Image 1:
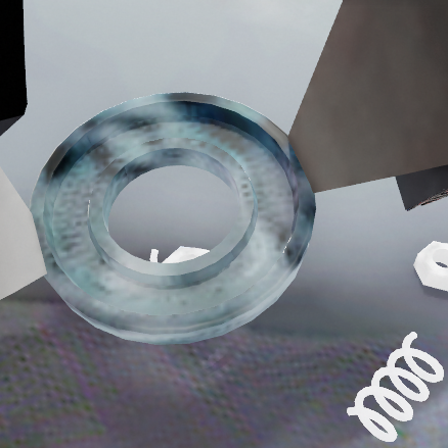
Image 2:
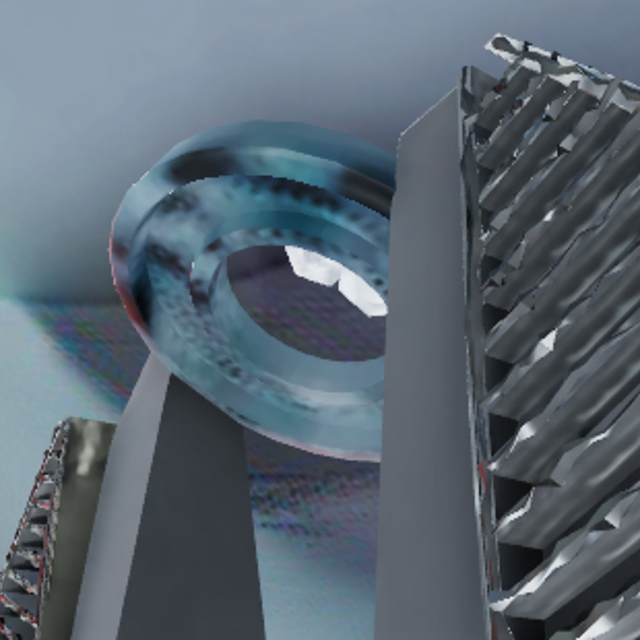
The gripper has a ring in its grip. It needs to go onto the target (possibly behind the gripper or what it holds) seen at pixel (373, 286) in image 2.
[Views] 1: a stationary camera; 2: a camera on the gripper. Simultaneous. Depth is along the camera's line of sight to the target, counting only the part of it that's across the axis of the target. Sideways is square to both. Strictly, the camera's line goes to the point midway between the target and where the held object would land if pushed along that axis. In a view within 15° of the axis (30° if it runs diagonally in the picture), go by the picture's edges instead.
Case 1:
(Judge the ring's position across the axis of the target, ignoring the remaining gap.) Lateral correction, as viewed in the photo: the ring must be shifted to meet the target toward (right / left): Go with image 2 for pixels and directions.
Right
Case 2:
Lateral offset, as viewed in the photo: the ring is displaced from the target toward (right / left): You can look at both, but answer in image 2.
Left
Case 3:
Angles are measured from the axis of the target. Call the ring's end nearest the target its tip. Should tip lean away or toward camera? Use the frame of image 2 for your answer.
away
